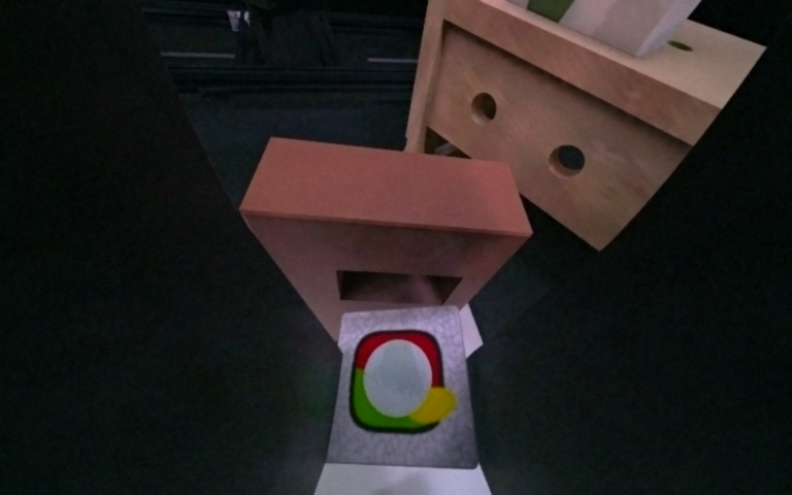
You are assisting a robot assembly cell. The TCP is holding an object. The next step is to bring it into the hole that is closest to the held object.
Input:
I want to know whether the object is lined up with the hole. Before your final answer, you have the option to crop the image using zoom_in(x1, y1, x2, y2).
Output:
zoom_in(260, 140, 560, 440)
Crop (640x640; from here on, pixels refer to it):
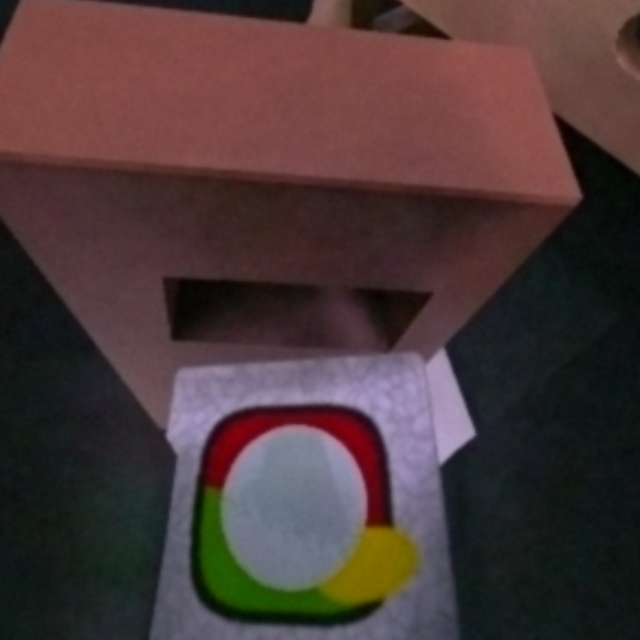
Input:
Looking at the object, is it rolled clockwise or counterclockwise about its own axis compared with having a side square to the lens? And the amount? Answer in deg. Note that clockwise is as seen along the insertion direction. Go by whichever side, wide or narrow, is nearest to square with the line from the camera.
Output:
Counterclockwise, 10°
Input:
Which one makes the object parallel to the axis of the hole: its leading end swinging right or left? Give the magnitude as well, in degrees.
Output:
Left, 1°
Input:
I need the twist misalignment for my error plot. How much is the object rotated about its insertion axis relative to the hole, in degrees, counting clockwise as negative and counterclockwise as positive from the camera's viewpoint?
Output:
19°
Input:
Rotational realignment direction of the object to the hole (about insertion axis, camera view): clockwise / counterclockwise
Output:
clockwise
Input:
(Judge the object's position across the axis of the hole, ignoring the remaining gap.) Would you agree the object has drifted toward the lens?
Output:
No
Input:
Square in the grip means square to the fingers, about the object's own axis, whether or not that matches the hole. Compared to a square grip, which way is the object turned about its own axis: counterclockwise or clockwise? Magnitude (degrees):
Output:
Counterclockwise, 13°
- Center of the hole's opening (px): (291, 318)
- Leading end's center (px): (307, 382)
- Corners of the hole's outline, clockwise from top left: (162, 276), (434, 292), (390, 351), (170, 341)
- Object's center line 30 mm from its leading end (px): (309, 614)
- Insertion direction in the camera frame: [0.00, -0.83, 0.55]
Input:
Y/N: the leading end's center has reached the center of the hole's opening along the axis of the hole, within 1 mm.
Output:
No
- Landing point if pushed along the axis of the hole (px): (306, 336)
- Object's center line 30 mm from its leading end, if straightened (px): (311, 614)
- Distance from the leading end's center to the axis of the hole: 7 mm
